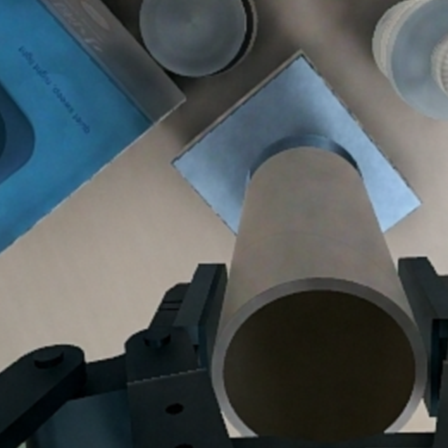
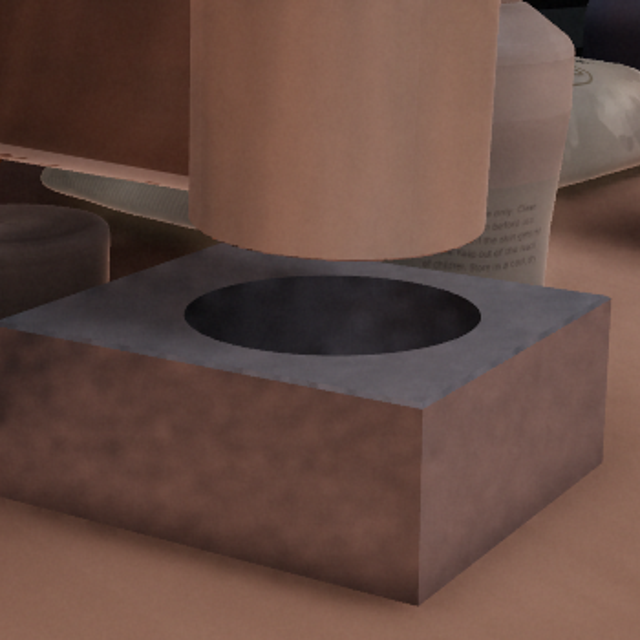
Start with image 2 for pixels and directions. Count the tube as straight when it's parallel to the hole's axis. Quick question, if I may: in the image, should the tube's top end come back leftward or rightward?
It should come back 2° leftward.
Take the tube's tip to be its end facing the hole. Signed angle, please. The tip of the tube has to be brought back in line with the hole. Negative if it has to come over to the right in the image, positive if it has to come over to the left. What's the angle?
-2°
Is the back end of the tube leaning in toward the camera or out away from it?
toward
